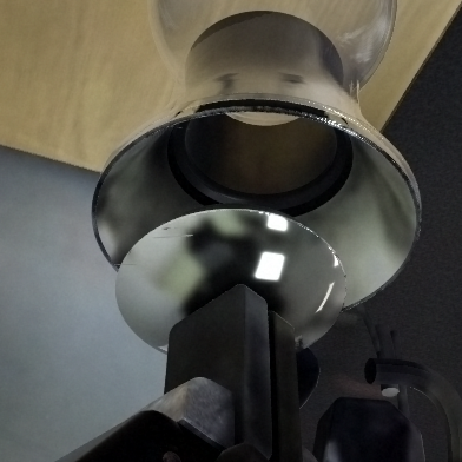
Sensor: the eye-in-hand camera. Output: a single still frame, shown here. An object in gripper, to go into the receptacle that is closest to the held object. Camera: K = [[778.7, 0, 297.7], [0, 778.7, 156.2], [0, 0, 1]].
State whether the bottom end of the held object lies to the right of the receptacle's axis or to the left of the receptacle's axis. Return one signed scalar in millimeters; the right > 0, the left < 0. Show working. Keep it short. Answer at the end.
Leading end at (232, 271), receptacle at (258, 232)
Gap along the axis ≈ 17.7 mm
Pushed straight in, it lands at (237, 214)
Its miss has a component of 21.7 px to the left
Scale that way ≈ 4.03 px/mm
Offset = 21.7 / 4.03 = 5.4 mm
=> -5.4

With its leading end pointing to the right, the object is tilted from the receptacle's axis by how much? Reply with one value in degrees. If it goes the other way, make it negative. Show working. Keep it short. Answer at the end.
Leading end at (232, 271)
10 mm back along its center line: (232, 305)
If it were straight, that would be at (229, 307)
The difference has a component of 2.8 px to the right
At about 4.58 px/mm, that's 2.8 / 4.58 = 0.6 mm
Its tail end leans asin(0.6 / 10) = 3° that way, so its leading end points to the left
=> -3

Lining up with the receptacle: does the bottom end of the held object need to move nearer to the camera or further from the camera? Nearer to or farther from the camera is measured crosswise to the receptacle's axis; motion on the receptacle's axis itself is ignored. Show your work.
Leading end at (232, 271), receptacle at (258, 232)
Gap along the axis ≈ 17.7 mm
Pushed straight in, it lands at (237, 214)
Its miss has a component of 16.1 px nearer to the camera
Scale that way ≈ 2.71 px/mm
Offset = 16.1 / 2.71 = 5.9 mm
=> further

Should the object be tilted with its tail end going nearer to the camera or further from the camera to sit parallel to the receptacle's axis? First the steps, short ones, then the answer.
If it were straight, the object would be seen about 52° from end-on
It's seen about 46° from end-on
Its tail end leans 52 - 46 = 6° nearer to the camera, so its leading end points further from the camera
=> further
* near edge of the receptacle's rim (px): (268, 112)
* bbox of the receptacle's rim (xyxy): [99, 112, 415, 323]
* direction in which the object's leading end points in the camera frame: [-0.06, -0.61, 0.79]
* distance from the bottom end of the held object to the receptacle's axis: 8.0 mm
